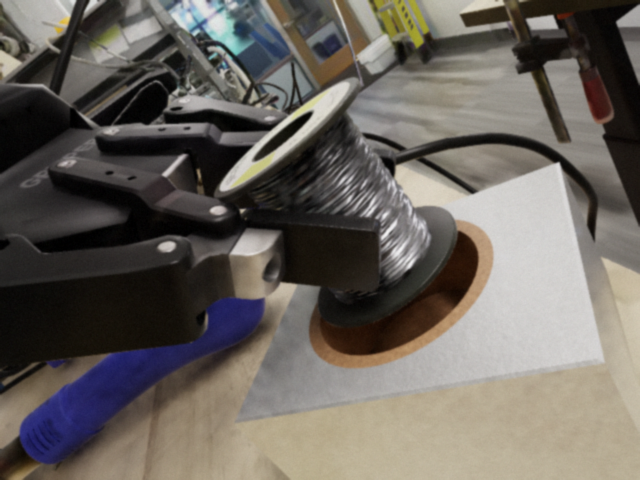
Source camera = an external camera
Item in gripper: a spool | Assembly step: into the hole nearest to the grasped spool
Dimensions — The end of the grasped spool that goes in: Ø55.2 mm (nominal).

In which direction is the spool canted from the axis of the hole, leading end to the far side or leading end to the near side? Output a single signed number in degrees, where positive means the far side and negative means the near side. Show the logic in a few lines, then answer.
Leading end at x=384, y=264
50 mm back along its center line: x=292, y=150
If it were straight, that would be at x=302, y=143
The difference has a component of 1.0 px to the far side
At about 0.73 px/mm, that's 1.0 / 0.73 = 1.4 mm
Its back end leans asin(1.4 / 50) = 2° that way, so its leading end points to the near side
So: -2
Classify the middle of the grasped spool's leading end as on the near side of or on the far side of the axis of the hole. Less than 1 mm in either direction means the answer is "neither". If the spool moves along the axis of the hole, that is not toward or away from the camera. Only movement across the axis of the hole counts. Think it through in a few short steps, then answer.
Leading end at x=384, y=264, hole at x=393, y=285
Gap along the axis ≈ 4.1 mm
Pushed straight in, it lands at x=390, y=273
Its miss has a component of 11.7 px to the far side
Scale that way ≈ 1.57 px/mm
Offset = 11.7 / 1.57 = 7.5 mm
So: far side
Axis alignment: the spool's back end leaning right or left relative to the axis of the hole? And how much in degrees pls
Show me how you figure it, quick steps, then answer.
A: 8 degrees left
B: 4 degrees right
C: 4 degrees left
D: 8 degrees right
Leading end at x=384, y=264
50 mm back along its center line: x=292, y=150
If it were straight, that would be at x=302, y=143
The difference has a component of 12.4 px left
At about 3.33 px/mm, that's 12.4 / 3.33 = 3.7 mm
Its back end leans asin(3.7 / 50) = 4° that way, so its leading end points right
So: C
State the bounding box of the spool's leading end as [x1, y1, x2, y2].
[320, 209, 458, 328]
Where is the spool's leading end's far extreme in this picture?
x=365, y=237
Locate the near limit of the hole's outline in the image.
x=425, y=332
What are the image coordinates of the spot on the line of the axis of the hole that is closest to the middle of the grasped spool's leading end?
x=387, y=276
